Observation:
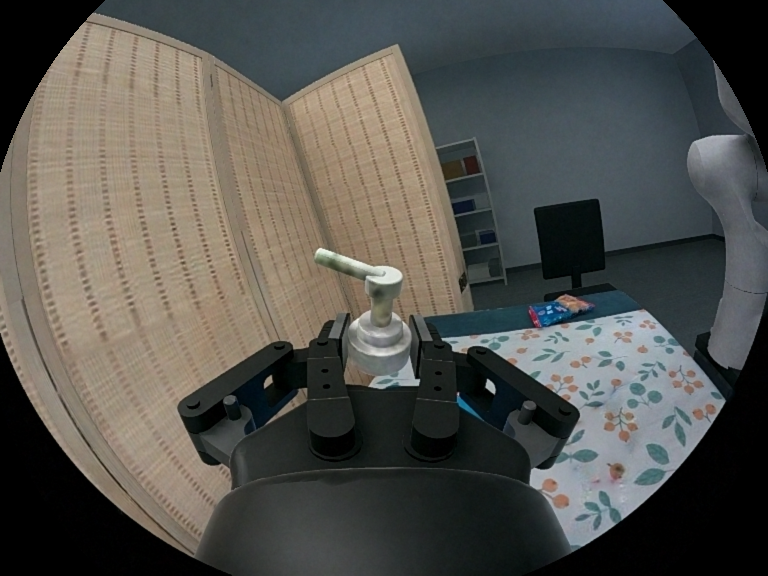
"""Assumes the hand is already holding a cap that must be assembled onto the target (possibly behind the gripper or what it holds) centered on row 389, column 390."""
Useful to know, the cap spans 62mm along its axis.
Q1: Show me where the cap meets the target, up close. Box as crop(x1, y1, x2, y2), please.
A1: crop(280, 260, 440, 420)
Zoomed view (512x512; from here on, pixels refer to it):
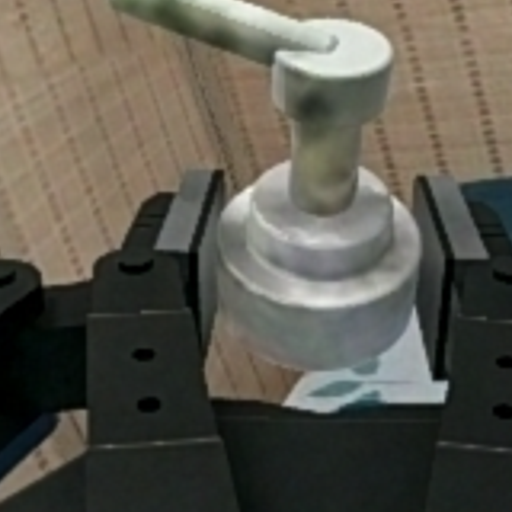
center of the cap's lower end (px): [314, 299]
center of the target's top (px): [353, 415]
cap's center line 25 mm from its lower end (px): [322, 193]
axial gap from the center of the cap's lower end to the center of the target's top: 29.0 mm
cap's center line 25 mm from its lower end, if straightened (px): [276, 175]
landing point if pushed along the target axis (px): [353, 422]

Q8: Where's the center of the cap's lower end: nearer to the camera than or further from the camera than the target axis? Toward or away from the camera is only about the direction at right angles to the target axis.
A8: nearer

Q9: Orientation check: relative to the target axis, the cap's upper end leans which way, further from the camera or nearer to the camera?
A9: nearer

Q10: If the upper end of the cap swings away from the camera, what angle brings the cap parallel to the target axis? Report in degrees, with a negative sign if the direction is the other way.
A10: +20.7
